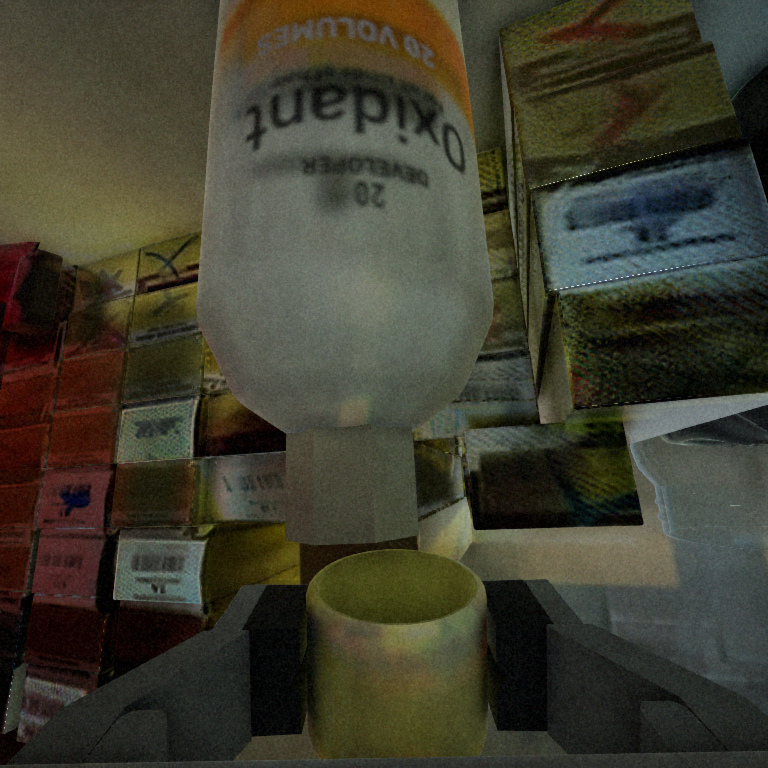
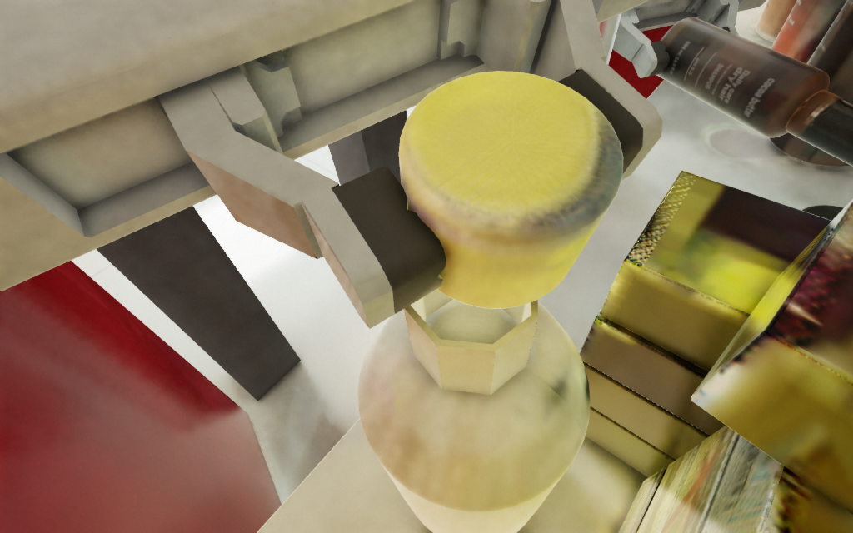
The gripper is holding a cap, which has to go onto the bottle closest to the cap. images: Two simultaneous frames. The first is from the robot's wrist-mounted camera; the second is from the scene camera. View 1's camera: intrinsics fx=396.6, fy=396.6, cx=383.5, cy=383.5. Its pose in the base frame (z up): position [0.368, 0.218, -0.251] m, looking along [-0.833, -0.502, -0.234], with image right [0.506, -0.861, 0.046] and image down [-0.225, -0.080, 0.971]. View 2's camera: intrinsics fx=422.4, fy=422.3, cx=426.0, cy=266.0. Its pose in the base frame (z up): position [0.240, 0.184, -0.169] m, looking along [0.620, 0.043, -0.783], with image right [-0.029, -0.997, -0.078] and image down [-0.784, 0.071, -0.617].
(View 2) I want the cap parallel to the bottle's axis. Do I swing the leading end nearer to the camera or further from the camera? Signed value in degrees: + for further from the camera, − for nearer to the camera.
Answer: -10.0

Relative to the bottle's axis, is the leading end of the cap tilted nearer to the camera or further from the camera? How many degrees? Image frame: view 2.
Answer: 10.0° further

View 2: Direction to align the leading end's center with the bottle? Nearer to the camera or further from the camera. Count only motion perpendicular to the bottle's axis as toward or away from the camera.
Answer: nearer

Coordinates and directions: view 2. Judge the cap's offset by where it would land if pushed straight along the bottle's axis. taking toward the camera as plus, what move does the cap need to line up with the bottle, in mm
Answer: +8.5 mm
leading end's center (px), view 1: (395, 579)
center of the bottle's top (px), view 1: (355, 534)
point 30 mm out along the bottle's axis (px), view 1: (360, 700)
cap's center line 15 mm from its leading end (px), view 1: (396, 660)
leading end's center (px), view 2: (489, 232)
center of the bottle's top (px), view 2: (471, 289)
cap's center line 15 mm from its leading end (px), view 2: (501, 184)
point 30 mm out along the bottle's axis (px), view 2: (472, 173)
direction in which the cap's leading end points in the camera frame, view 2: [0.00, 0.47, 0.89]
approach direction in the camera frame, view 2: [0.08, 0.62, 0.78]
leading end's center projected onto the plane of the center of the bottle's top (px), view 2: (488, 258)
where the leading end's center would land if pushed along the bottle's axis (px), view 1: (393, 535)
